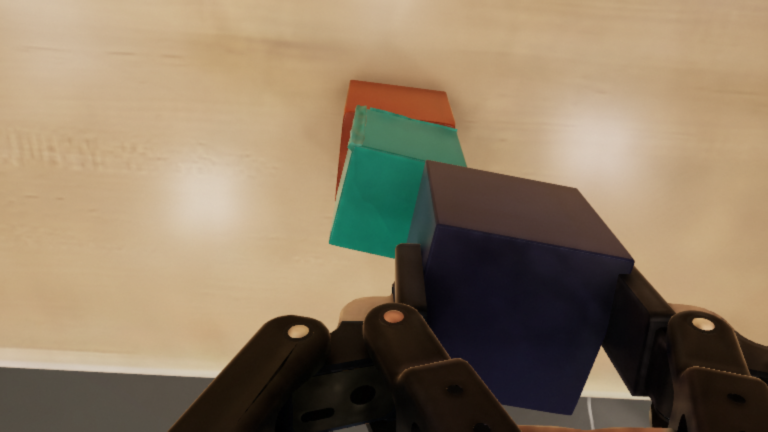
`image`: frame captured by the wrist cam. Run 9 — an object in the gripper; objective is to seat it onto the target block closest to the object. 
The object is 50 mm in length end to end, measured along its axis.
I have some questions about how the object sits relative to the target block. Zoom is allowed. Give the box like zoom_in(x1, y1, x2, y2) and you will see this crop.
zoom_in(250, 0, 680, 430)
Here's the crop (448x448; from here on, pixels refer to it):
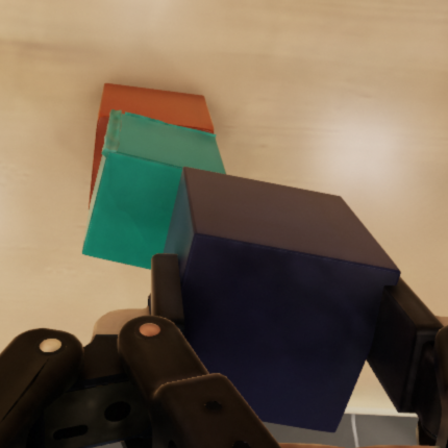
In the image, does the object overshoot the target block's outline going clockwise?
No.
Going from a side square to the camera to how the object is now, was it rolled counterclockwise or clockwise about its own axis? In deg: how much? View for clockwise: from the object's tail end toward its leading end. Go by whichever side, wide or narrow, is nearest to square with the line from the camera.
30° clockwise
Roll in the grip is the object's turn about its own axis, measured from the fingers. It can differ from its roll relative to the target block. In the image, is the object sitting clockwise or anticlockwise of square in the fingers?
clockwise
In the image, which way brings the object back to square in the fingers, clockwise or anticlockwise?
anticlockwise
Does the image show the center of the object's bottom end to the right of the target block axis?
yes
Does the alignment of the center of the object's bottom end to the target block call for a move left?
yes
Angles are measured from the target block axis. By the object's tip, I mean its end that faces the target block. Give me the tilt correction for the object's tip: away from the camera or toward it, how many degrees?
Toward the camera, 5°
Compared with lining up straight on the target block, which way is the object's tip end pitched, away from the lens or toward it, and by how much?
Away from the lens, 5°
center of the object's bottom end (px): [242, 252]
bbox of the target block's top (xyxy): [77, 147, 229, 280]
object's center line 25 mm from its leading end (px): [254, 291]
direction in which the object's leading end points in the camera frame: [0.02, -0.40, 0.92]
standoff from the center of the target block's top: 33 mm
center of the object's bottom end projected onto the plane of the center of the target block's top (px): [229, 207]
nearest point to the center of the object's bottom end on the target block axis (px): [151, 264]
